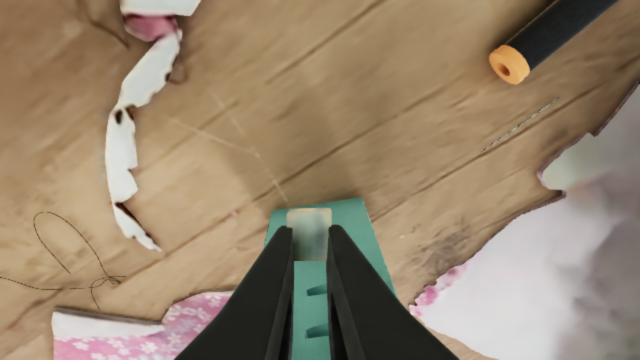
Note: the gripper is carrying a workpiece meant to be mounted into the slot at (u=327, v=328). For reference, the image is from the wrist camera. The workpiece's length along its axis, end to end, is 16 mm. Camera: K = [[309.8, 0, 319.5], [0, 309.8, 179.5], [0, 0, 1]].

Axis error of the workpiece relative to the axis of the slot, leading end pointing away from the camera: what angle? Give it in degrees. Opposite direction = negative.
12
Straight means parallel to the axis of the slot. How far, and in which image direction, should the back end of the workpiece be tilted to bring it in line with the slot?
8° to the left
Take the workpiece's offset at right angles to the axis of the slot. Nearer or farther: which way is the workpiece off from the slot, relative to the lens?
Nearer
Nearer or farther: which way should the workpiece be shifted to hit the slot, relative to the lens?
Farther
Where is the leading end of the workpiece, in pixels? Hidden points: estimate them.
(309, 259)
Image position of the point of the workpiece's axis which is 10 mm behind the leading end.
(309, 229)
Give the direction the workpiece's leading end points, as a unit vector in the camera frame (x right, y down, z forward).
[-0.02, 0.84, 0.55]
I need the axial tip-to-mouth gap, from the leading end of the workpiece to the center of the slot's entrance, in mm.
35.4
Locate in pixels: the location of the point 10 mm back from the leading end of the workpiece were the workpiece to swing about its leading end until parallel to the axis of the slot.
(302, 224)
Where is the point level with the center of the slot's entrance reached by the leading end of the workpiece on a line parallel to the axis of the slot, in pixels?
(329, 356)
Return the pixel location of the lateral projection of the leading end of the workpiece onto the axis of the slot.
(309, 237)
